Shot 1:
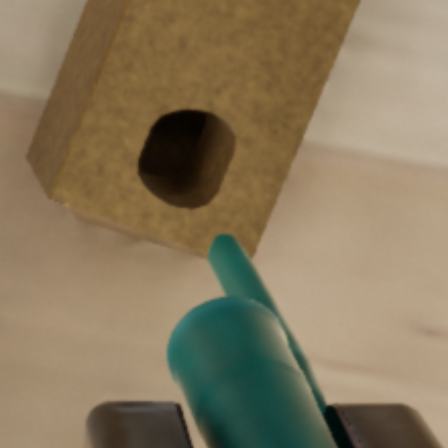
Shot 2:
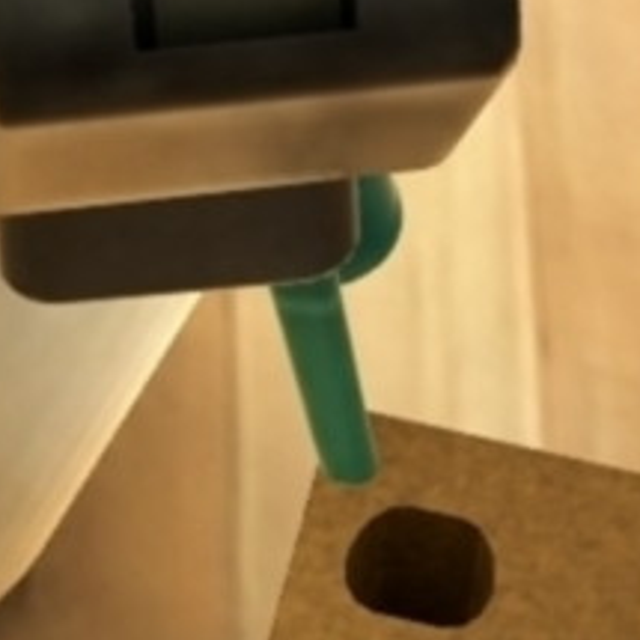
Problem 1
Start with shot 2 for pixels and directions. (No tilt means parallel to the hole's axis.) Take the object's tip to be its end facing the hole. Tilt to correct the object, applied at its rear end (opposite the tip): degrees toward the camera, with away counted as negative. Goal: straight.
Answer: -3°
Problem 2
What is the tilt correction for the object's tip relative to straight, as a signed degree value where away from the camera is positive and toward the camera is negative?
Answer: -3°
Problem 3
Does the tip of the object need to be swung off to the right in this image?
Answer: No.
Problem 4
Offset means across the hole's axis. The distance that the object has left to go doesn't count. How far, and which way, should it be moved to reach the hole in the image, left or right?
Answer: 5.2 mm right
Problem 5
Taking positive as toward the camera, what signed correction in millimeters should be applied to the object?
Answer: -2.2 mm
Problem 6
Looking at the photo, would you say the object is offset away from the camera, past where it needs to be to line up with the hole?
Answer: No
